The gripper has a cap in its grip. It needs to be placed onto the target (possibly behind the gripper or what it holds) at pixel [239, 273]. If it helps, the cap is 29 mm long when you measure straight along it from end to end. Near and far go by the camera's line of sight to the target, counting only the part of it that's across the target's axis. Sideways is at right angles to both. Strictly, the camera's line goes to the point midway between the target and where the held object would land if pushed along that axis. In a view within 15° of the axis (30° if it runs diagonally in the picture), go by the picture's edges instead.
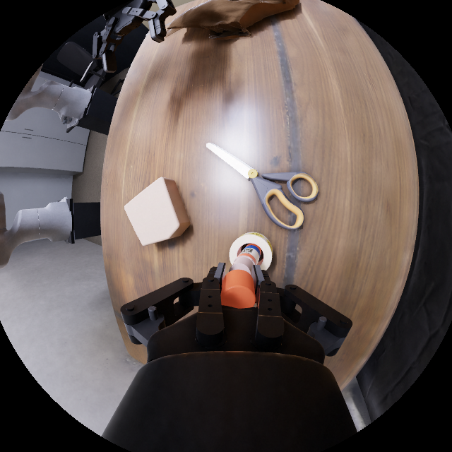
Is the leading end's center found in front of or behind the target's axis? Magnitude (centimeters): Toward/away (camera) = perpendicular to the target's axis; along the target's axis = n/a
In front, 0.47 cm

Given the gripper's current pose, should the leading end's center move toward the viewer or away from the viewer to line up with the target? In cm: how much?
Away, 0.47 cm

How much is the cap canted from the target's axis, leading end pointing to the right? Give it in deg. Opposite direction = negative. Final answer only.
-13

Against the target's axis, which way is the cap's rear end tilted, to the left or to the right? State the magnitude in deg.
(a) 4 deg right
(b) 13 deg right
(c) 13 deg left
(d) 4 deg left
b
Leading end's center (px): [238, 282]
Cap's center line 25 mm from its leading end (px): [237, 298]
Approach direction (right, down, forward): [0.29, -0.10, 0.95]
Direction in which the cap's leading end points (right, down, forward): [0.08, -0.17, 0.98]
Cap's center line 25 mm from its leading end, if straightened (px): [230, 296]
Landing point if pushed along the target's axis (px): [244, 271]
